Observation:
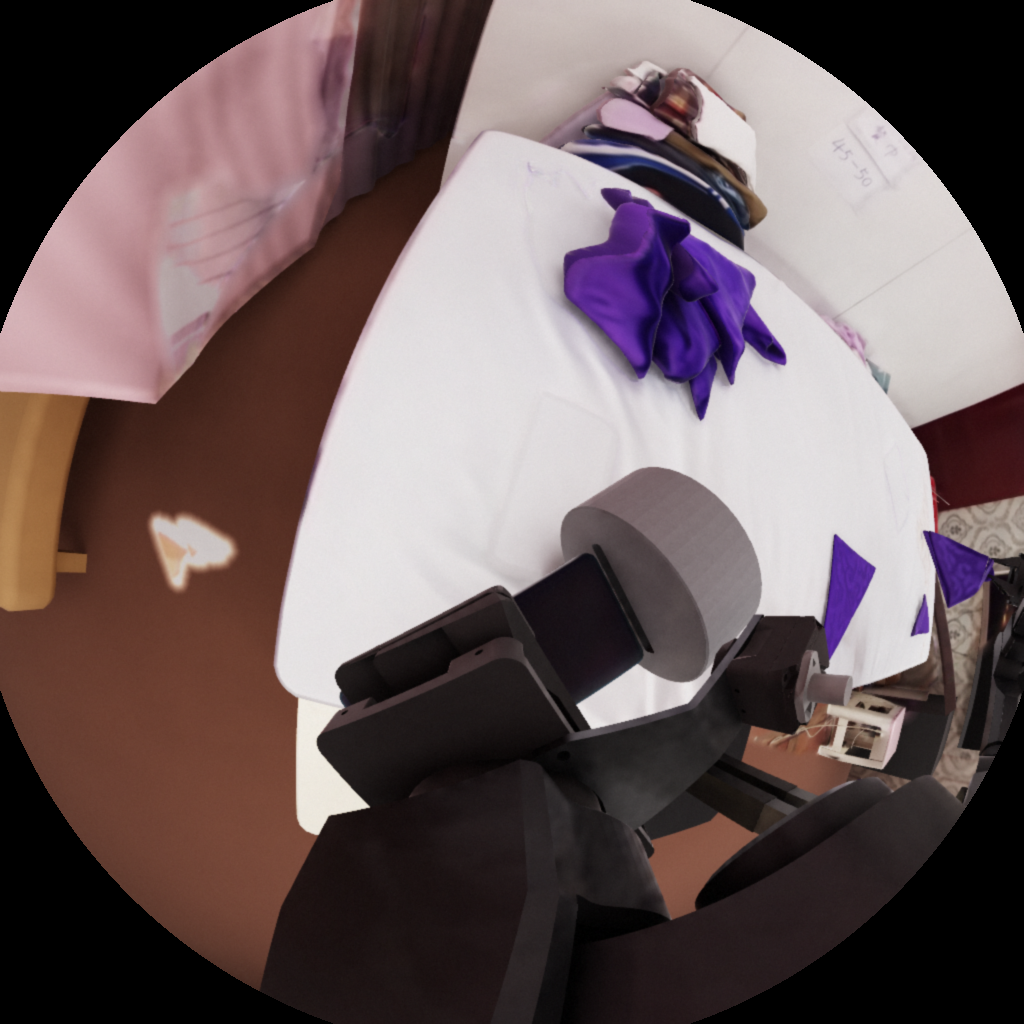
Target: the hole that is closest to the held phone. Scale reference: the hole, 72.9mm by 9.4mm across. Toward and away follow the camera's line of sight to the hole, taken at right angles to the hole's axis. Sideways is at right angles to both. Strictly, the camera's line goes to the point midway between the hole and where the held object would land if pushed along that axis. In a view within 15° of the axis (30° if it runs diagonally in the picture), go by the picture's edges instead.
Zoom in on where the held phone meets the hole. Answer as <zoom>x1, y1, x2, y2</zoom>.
<zoom>510, 540, 690, 720</zoom>
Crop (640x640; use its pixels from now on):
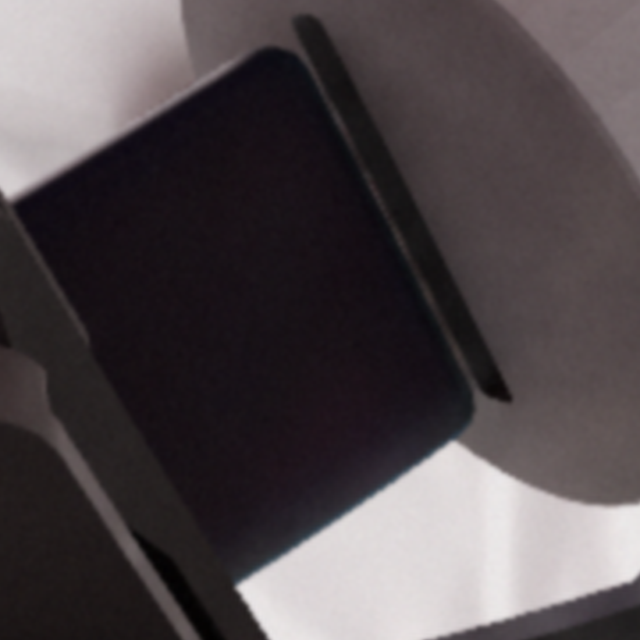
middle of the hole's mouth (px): (408, 219)
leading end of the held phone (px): (389, 233)
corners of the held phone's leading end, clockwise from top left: (281, 41), (301, 45), (485, 410), (461, 395)
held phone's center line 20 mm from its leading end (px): (281, 306)
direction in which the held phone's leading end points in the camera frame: [0.86, -0.49, 0.16]
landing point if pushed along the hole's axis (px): (408, 219)
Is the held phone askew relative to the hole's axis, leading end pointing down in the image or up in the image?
down
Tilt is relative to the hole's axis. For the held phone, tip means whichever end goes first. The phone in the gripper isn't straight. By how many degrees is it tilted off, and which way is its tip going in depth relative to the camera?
8°, tip toward the camera
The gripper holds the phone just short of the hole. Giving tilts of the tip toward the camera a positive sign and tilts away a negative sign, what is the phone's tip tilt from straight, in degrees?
+8°
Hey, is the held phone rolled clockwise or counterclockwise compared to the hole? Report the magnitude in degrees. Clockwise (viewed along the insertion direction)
2° clockwise
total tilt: 8°
